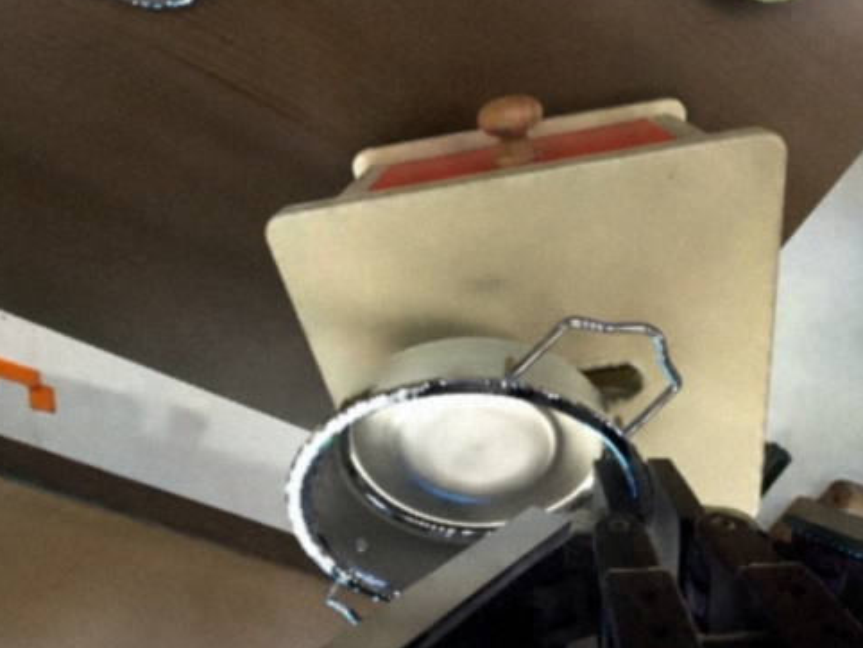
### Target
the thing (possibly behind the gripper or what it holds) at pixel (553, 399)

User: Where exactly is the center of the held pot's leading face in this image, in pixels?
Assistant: [478, 445]

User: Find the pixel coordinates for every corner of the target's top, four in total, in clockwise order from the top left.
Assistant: [253, 222], [792, 130], [760, 521], [401, 570]

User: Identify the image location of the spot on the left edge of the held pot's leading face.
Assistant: [344, 448]

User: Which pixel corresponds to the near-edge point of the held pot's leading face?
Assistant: [470, 335]

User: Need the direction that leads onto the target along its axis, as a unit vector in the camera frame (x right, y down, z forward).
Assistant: [-0.03, -0.52, 0.85]

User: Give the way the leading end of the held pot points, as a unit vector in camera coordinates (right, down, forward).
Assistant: [-0.04, -0.60, 0.80]

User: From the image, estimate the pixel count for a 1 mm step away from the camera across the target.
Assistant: 2.4

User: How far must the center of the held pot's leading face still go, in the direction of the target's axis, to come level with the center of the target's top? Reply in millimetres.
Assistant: 18 mm

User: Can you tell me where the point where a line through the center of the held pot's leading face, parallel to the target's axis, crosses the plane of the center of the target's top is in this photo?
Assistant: [481, 411]

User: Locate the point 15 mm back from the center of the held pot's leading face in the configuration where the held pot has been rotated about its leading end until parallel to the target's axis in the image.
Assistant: [475, 478]

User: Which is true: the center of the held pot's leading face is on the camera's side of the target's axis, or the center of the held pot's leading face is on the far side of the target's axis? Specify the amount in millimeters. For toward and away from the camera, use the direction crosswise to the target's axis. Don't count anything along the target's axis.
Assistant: 5 mm to the far side

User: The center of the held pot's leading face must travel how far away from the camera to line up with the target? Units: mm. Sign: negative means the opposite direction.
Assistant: -5

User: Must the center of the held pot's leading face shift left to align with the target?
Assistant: no

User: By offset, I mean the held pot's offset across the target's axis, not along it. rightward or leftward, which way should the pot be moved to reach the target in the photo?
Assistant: rightward

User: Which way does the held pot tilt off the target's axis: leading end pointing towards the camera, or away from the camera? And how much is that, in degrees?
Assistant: 5 degrees towards

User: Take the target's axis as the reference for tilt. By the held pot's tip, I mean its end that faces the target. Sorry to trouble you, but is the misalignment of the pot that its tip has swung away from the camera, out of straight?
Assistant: No
